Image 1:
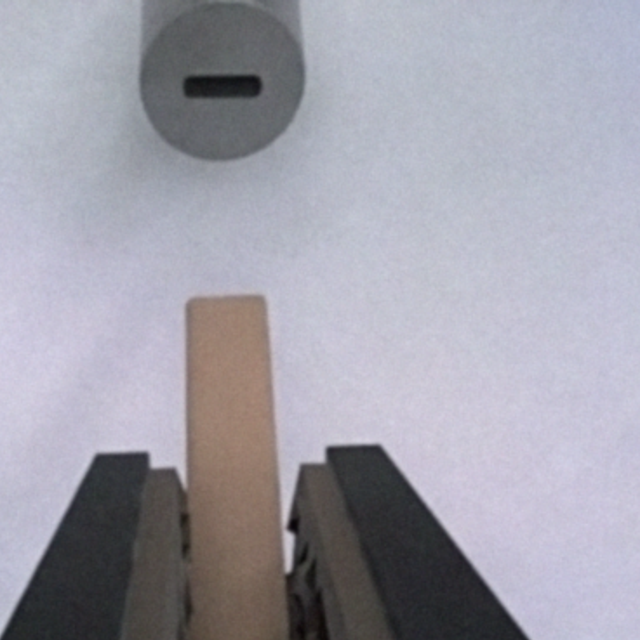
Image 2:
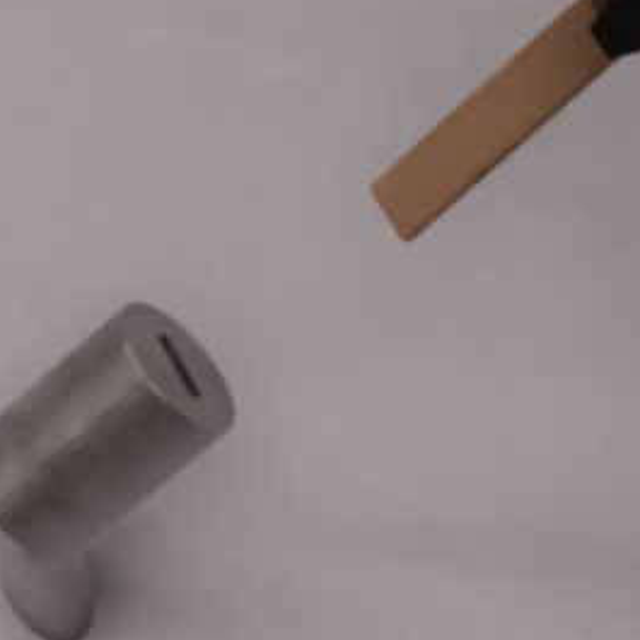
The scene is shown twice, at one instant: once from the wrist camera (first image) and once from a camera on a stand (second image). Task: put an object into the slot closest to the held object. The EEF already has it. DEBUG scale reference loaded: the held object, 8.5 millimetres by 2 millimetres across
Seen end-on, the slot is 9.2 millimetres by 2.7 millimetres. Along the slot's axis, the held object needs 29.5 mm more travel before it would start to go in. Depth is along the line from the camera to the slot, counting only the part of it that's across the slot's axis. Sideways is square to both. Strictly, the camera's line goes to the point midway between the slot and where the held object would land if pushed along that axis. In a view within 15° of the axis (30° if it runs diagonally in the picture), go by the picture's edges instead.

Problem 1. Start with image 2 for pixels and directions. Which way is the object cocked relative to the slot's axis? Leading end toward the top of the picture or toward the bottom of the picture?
down

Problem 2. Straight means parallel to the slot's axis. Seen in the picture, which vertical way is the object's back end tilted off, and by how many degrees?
Up, 2°

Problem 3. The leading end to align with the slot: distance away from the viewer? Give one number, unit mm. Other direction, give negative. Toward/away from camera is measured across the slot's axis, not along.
-4.4

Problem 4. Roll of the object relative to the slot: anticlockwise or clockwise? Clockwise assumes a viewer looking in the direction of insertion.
anticlockwise

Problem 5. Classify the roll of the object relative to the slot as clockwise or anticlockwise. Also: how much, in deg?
anticlockwise, 2°

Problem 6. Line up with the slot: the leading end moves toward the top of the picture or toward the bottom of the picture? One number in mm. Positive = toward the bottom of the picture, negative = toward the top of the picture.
-2.2

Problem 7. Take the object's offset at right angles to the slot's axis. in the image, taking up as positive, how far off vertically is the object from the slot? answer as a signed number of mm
-2.2 mm

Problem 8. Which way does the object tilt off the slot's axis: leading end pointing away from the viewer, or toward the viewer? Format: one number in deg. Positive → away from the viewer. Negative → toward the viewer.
3

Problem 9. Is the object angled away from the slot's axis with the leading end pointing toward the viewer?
no

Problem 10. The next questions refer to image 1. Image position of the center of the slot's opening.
(222, 86)

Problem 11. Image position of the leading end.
(226, 300)

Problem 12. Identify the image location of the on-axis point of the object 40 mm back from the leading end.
(237, 610)

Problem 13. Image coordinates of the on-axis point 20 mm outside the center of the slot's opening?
(225, 199)

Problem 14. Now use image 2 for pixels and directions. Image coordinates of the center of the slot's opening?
(179, 366)

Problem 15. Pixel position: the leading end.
(387, 216)

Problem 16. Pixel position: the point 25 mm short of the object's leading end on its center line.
(548, 73)

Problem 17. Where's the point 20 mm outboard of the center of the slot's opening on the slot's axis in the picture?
(304, 261)

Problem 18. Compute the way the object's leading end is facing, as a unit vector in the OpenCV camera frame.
[-0.65, 0.58, 0.48]

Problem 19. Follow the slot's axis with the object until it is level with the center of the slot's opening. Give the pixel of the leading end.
(202, 371)

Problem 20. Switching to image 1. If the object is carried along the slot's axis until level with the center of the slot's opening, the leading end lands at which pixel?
(221, 127)

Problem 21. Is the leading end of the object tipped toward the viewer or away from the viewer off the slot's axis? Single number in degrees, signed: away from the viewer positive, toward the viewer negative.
3

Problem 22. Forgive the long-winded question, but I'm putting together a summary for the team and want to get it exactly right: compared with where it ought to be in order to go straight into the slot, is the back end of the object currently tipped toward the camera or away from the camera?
Toward
